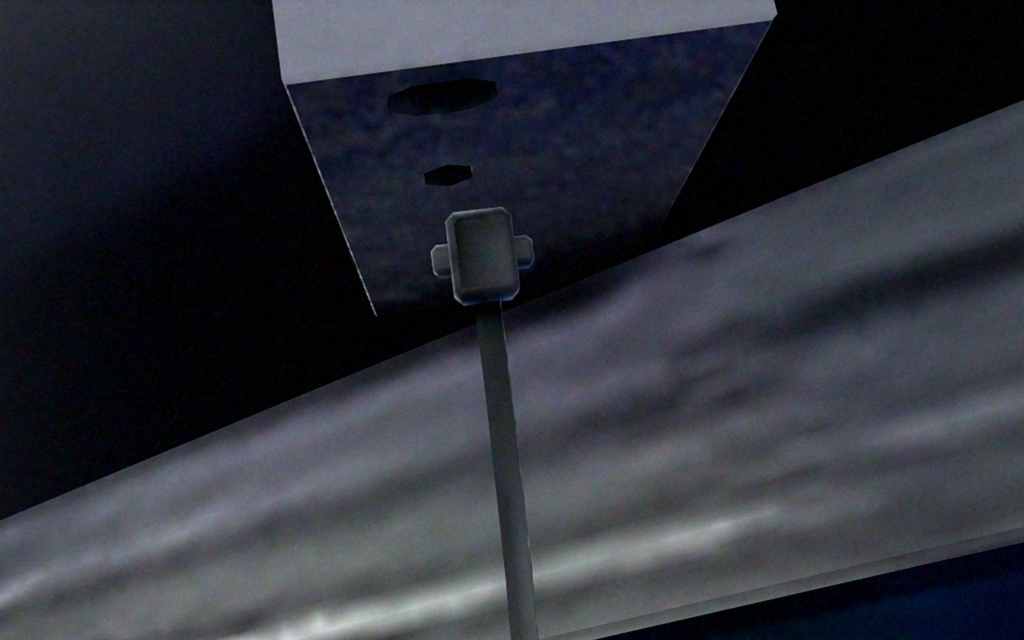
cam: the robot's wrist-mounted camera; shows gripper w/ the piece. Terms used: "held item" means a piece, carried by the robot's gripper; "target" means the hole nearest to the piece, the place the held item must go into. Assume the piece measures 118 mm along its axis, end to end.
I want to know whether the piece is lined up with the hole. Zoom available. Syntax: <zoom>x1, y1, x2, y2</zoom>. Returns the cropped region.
<zoom>250, 0, 880, 630</zoom>
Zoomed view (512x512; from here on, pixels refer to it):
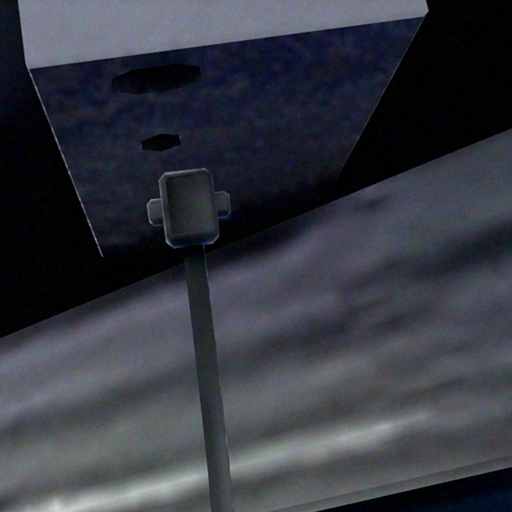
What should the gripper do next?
Tilt the piece's rear end 5° to the right and 8° nearer to the camera, pivoting on its leading end. Move the piece 1.7 mm to the left and 0.7 mm further from the camera. Then push it straight in.
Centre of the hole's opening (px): (157, 79)
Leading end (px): (185, 172)
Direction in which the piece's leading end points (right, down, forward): [-0.07, -0.99, 0.11]
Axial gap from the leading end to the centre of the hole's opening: 14.3 mm
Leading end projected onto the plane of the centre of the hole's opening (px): (168, 75)
